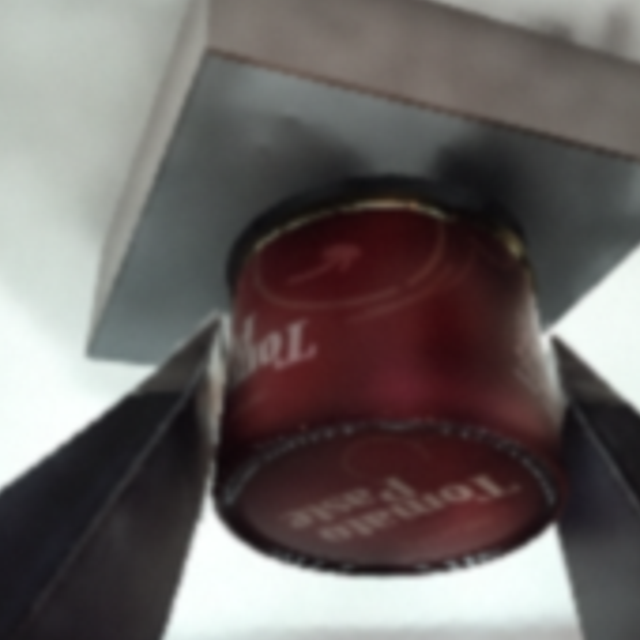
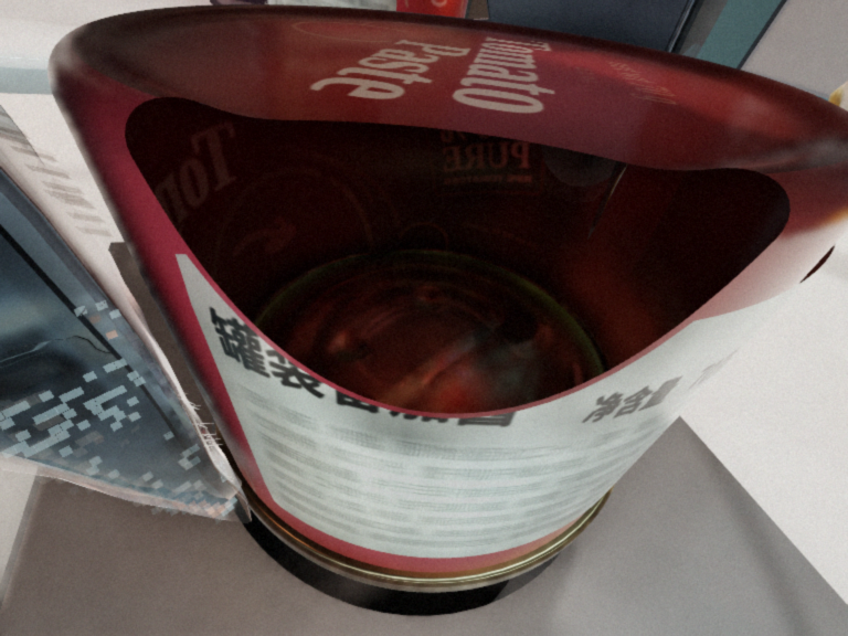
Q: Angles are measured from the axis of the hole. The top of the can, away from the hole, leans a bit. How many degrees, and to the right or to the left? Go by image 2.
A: 6.8° to the left
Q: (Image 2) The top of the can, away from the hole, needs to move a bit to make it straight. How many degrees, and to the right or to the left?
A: 6.8° to the right
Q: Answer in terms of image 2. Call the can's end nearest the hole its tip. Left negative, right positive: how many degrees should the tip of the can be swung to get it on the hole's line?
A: -6.8°
